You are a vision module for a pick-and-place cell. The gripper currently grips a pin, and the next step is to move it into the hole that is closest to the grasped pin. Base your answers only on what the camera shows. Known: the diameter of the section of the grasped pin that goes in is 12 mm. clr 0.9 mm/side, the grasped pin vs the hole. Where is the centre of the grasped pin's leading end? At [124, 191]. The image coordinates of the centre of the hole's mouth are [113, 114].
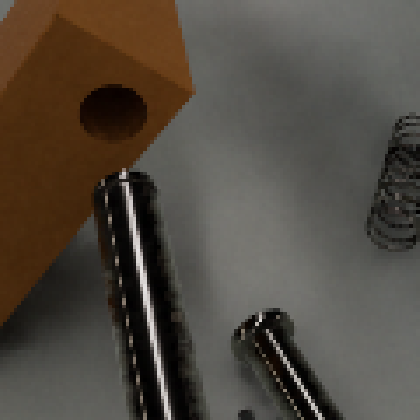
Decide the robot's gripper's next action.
Tilt the pin's back end 5° left and 9° towards the camera, pivoting on its leading end. Move the pin 1.3 mm left and 1.9 mm towards the camera. Then slide it straight in.
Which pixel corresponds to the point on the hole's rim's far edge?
[115, 142]
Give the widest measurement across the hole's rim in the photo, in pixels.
68
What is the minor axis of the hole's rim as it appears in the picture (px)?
57
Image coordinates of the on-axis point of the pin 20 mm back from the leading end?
[141, 280]
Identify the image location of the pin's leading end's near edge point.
[123, 168]
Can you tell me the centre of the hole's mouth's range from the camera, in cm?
15.5 cm
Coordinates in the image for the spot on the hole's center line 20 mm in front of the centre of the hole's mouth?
[116, 173]
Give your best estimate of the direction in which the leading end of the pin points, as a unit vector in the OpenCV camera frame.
[-0.21, -0.78, 0.59]
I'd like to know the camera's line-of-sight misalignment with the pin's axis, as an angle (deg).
48
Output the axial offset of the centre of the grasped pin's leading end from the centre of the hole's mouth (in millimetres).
22.9
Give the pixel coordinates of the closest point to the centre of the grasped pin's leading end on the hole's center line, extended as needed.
[116, 183]
